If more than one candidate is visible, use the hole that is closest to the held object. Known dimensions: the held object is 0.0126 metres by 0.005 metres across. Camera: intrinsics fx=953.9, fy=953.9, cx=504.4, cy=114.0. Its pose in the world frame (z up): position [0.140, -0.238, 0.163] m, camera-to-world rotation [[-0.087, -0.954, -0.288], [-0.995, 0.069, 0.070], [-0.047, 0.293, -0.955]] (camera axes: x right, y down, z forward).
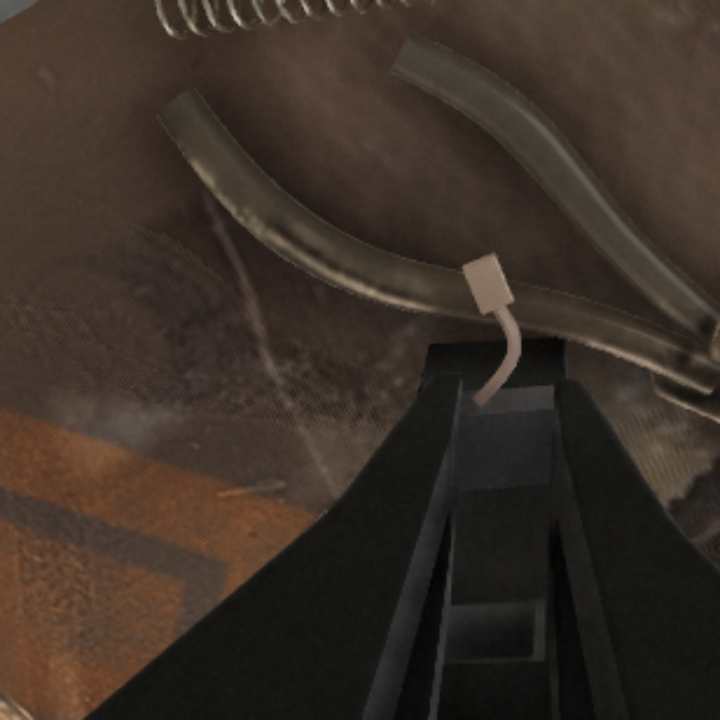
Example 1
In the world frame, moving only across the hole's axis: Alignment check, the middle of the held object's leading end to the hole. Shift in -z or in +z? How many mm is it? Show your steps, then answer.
Move right ≈ -6.2 mm, along [0.00, -0.99, -0.15]
Move away from the camera ≈ -0.9 mm, along [0.00, 0.15, -0.99]
z: -6.2 × -0.15 + -0.9 × -0.99 = 1.8 mm
=> +z, 1.8 mm
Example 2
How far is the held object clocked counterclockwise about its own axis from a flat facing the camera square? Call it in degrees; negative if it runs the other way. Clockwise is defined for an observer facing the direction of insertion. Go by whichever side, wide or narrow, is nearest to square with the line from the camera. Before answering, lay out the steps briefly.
Across its leading end, its midline runs from (451, 480) to (555, 470)
Square to the camera, that would run from (451, 474) to (556, 475)
So it's rolled about 9° counterclockwise
=> +9
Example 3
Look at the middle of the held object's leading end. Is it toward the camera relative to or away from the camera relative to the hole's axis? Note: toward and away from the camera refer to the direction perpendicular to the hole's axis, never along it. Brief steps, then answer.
Leading end at (503, 475), hole at (470, 630)
Gap along the axis ≈ 20.9 mm
Pushed straight in, it lands at (519, 617)
Its miss has a component of 5.9 px away from the camera
Scale that way ≈ 6.43 px/mm
Offset = 5.9 / 6.43 = 0.9 mm
=> Away
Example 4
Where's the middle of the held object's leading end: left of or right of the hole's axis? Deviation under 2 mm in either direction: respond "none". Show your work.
Leading end at (503, 475), hole at (470, 630)
Gap along the axis ≈ 20.9 mm
Pushed straight in, it lands at (519, 617)
Its miss has a component of 50.3 px right
Scale that way ≈ 8.12 px/mm
Offset = 50.3 / 8.12 = 6.2 mm
=> Right
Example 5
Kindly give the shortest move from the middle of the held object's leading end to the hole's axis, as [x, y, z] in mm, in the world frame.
[0.0, 6.0, 1.8]
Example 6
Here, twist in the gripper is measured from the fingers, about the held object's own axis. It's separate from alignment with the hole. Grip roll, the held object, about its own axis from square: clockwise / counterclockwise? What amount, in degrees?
Counterclockwise, 10 deg
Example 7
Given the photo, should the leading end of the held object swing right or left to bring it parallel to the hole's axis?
Right
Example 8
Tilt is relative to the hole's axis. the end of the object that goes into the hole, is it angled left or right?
left
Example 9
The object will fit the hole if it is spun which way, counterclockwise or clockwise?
clockwise
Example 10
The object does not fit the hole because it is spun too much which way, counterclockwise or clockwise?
counterclockwise
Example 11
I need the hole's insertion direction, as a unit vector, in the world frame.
[-1.00, 0.00, 0.00]
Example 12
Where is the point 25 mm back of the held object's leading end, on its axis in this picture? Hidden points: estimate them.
(506, 281)
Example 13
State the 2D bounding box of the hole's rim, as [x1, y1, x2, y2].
[401, 602, 534, 660]
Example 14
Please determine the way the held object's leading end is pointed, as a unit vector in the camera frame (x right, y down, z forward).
[-0.01, 0.96, 0.28]
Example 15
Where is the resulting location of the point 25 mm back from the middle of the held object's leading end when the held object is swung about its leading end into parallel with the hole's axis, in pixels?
(483, 284)
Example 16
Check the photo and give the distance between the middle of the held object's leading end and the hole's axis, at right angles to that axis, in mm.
6.3 mm
